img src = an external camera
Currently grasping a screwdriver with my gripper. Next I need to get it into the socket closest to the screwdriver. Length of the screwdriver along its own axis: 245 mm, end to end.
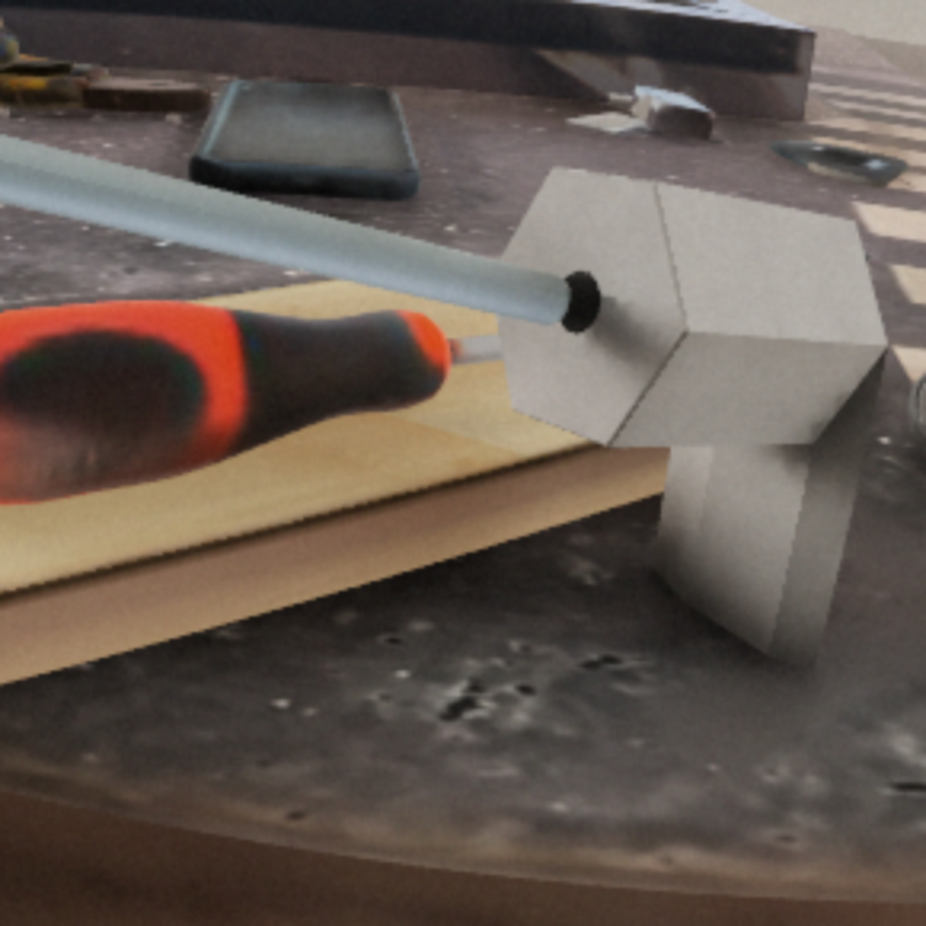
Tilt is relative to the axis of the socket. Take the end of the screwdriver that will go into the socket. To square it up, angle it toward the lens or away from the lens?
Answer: Away from the lens

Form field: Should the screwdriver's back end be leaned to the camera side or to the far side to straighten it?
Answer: The back end should be leaned 9° to the camera side.

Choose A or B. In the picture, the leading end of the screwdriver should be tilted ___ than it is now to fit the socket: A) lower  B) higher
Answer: B

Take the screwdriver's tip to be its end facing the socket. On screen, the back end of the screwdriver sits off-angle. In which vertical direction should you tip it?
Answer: Down

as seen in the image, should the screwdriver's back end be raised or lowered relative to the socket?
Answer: it should be lowered.
